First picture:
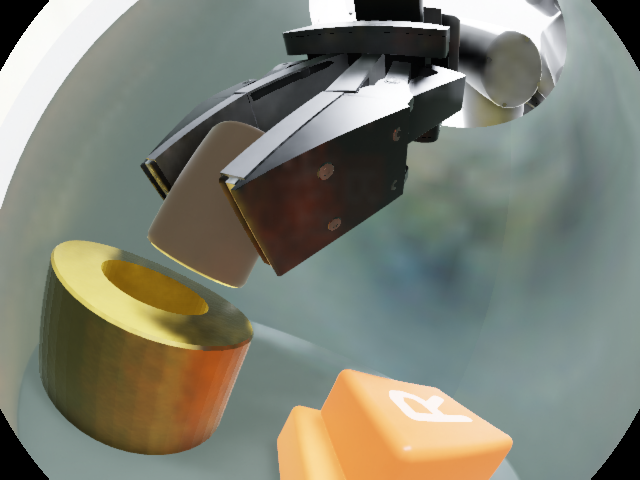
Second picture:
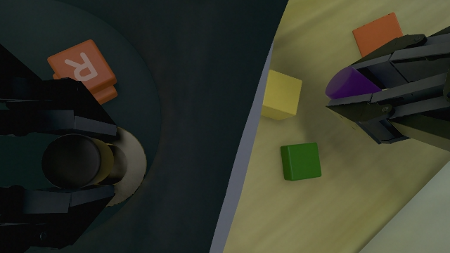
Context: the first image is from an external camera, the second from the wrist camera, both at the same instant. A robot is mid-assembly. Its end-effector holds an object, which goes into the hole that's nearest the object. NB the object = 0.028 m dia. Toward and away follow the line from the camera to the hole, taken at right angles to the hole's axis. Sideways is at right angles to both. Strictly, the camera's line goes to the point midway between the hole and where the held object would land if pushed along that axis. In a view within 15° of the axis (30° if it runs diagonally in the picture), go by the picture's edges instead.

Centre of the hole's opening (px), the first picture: (155, 285)
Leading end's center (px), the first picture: (193, 264)
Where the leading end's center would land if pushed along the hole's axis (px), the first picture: (182, 294)
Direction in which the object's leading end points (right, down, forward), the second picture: [-0.19, 0.12, 0.97]
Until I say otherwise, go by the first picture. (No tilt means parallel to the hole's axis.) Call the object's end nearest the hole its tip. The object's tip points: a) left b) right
a
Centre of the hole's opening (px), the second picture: (104, 165)
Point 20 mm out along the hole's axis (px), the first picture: (186, 208)
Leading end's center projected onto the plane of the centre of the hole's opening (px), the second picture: (92, 161)
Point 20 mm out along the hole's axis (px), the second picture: (99, 166)
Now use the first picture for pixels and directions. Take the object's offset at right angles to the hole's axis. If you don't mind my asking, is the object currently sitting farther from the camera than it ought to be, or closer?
farther
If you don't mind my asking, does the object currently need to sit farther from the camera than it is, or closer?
closer
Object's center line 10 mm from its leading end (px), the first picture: (211, 229)
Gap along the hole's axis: 8 mm
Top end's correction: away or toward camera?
toward
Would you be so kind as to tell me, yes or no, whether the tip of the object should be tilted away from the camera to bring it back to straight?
Yes
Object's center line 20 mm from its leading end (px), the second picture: (79, 161)
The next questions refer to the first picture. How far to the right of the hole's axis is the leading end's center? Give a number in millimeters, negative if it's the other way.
7
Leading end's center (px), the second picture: (90, 161)
